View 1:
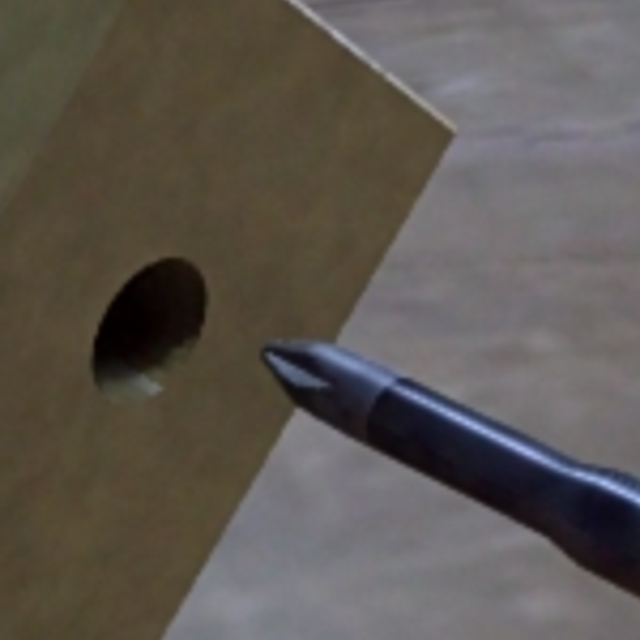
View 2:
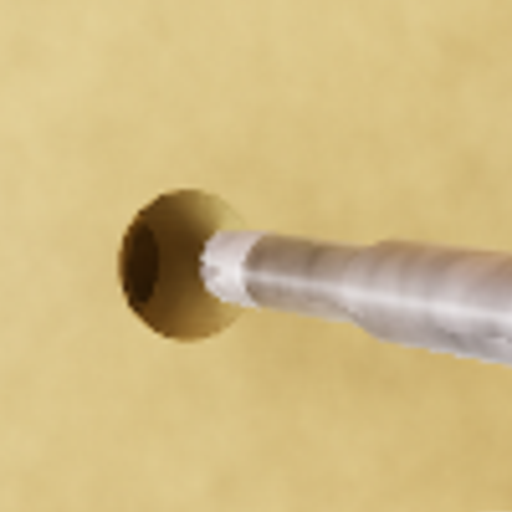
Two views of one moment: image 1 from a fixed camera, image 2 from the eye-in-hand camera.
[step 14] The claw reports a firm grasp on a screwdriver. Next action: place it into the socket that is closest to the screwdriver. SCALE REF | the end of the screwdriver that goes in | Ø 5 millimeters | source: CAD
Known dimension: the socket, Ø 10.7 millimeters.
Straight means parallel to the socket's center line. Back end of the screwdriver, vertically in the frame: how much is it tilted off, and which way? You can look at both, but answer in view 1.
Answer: 2.7°, up
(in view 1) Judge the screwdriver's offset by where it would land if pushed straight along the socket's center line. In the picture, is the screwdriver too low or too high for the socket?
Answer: It's too high in the picture.
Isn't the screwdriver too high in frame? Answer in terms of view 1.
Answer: Yes
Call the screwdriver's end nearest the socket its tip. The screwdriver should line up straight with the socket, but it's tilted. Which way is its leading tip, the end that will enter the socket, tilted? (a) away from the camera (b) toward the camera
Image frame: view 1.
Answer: a
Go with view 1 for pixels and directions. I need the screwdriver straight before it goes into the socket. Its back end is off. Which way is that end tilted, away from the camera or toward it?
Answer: Toward the camera.
